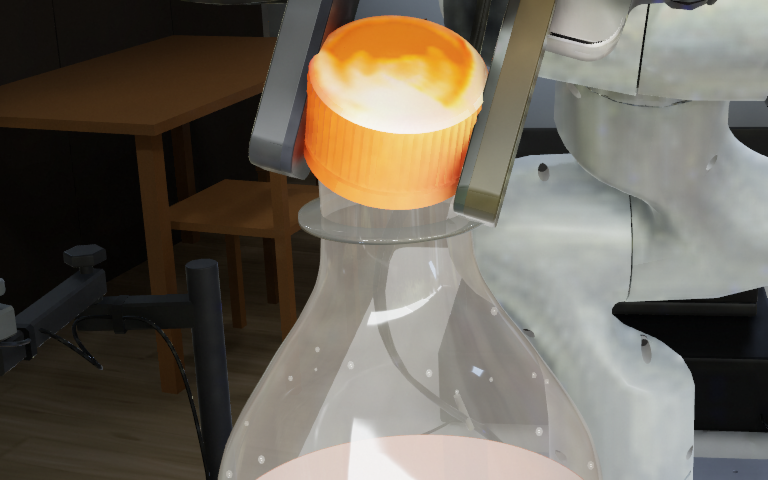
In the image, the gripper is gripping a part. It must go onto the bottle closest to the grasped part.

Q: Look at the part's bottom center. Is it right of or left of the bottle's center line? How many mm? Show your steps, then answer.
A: Bottom at [391, 146], bottle at [395, 206]
Gap along the axis ≈ 10.4 mm
Pushed straight on, it lands at [394, 206]
Its miss has a component of 1.0 px left
Scale that way ≈ 5.93 px/mm
Offset = 1.0 / 5.93 = 0.2 mm
Answer: left, 0.2 mm

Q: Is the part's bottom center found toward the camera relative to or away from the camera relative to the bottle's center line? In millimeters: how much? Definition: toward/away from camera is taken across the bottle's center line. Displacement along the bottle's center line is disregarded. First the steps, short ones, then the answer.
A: Bottom at [391, 146], bottle at [395, 206]
Gap along the axis ≈ 10.4 mm
Pushed straight on, it lands at [394, 206]
Its miss has a component of 0.6 px toward the camera
Scale that way ≈ 1.64 px/mm
Offset = 0.6 / 1.64 = 0.4 mm
Answer: toward, 0.4 mm

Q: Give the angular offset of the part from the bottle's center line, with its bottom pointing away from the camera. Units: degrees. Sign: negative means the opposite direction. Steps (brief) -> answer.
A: If it were straight, the part would be seen about 77° from end-on
It's seen about 47° from end-on
Its tail end leans 77 - 47 = 30° toward the camera, so its bottom points away from the camera
Answer: +30
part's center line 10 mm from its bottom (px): [396, 100]
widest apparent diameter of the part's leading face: 177 px
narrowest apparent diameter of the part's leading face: 120 px
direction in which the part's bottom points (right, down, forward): [-0.08, 0.68, 0.73]
